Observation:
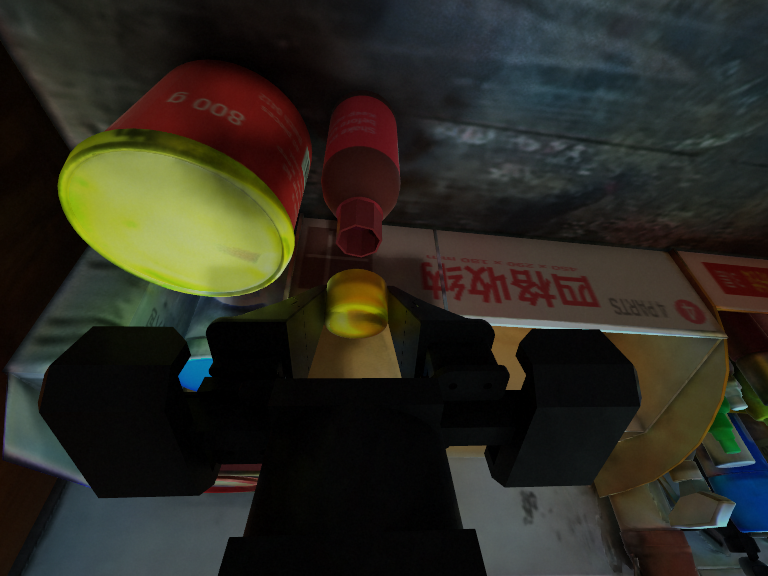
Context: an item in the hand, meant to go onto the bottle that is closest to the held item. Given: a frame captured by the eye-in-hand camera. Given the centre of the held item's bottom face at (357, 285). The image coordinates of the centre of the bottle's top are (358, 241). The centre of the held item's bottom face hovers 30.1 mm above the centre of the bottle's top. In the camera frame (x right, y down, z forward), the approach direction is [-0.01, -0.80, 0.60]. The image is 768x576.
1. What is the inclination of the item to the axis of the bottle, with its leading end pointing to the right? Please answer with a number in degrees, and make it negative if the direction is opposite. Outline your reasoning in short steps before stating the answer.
Leading end at (357, 285)
20 mm back along its center line: (356, 315)
If it were straight, that would be at (356, 315)
The difference has a component of 0.3 px to the right
At about 1.86 px/mm, that's 0.3 / 1.86 = 0.2 mm
Its back end leans asin(0.2 / 20) = 1° that way, so its leading end points to the left
So: -1
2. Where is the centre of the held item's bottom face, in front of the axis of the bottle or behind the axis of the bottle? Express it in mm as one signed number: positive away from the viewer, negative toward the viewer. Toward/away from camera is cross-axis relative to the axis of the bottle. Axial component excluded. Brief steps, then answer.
Leading end at (357, 285), bottle at (358, 241)
Gap along the axis ≈ 30.1 mm
Pushed straight on, it lands at (358, 247)
Its miss has a component of 5.6 px away from the viewer
Scale that way ≈ 1.12 px/mm
Offset = 5.6 / 1.12 = 5.0 mm
So: 5.0
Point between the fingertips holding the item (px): (359, 290)
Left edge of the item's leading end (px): (328, 284)
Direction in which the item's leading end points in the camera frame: [-0.02, -0.80, 0.60]
